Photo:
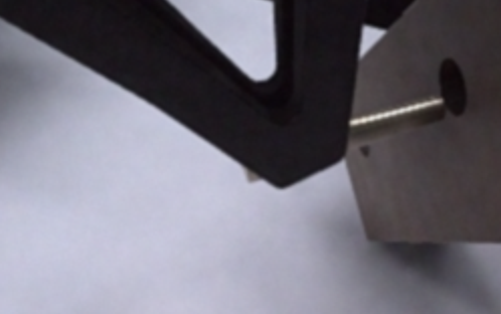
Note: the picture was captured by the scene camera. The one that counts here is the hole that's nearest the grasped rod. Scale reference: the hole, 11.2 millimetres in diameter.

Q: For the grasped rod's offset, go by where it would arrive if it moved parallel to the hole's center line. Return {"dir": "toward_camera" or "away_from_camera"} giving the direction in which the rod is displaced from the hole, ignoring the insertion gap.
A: {"dir": "away_from_camera"}
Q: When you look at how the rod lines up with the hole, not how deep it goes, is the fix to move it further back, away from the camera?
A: No
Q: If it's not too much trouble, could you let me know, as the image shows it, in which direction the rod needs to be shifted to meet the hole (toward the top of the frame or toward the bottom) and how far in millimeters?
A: Toward the top of the frame, 3 mm
